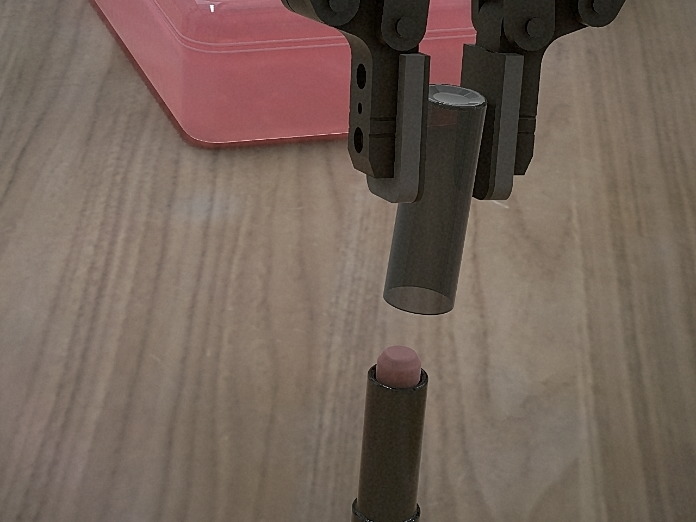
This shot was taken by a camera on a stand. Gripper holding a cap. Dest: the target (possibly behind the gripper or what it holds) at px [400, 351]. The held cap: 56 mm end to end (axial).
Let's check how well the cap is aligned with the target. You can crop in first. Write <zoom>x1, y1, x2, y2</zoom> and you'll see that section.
<zoom>300, 140, 560, 400</zoom>
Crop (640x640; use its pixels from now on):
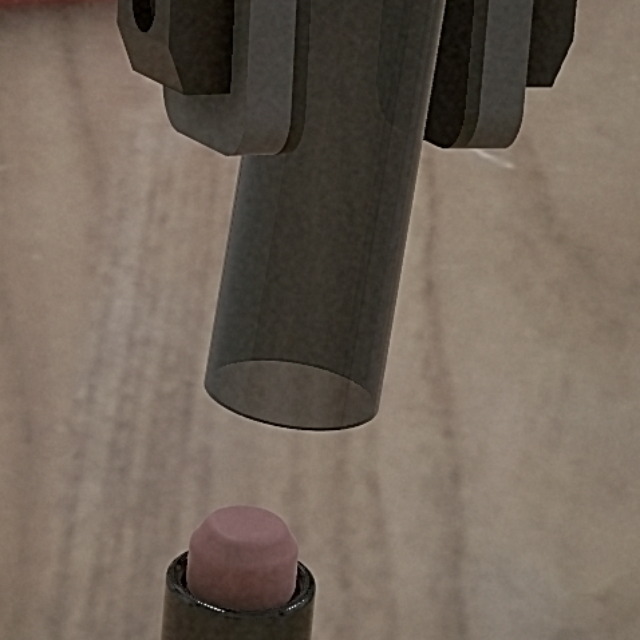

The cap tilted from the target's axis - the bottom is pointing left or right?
Left

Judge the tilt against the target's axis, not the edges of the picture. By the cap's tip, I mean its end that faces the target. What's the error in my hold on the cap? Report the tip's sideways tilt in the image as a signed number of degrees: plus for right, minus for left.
-4°

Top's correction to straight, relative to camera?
5° toward the camera.

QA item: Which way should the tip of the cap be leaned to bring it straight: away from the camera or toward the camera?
The tip should be leaned 5° away from the camera.

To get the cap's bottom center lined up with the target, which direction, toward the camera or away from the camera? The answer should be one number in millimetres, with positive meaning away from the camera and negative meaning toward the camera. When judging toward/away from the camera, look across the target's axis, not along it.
-4.5
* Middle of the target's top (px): [246, 521]
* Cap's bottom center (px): [291, 395]
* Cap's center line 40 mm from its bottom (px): [348, 39]
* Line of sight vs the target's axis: 61 degrees
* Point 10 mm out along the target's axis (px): [253, 437]
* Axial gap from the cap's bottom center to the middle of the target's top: 13.1 mm
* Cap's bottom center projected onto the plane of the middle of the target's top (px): [281, 504]
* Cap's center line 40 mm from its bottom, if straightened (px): [322, 49]
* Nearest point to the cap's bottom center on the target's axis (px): [255, 412]
